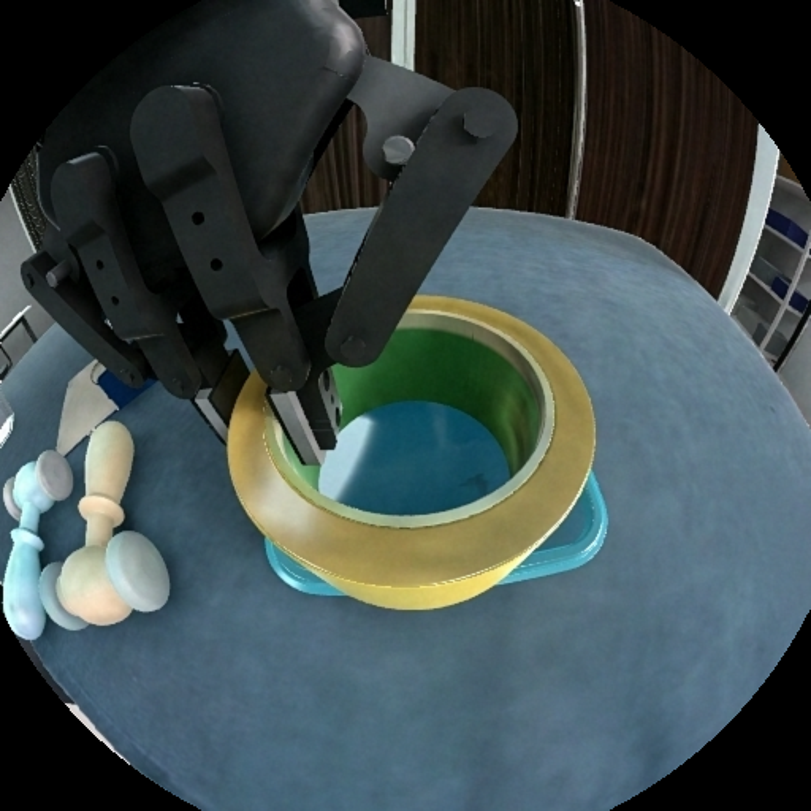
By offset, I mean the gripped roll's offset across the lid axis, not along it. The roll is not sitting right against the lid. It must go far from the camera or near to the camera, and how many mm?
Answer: Far from the camera, by 12.8 mm.
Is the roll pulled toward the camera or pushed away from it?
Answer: pulled
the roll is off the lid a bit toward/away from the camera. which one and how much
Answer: toward, 12.8 mm
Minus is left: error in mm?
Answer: -8.9 mm
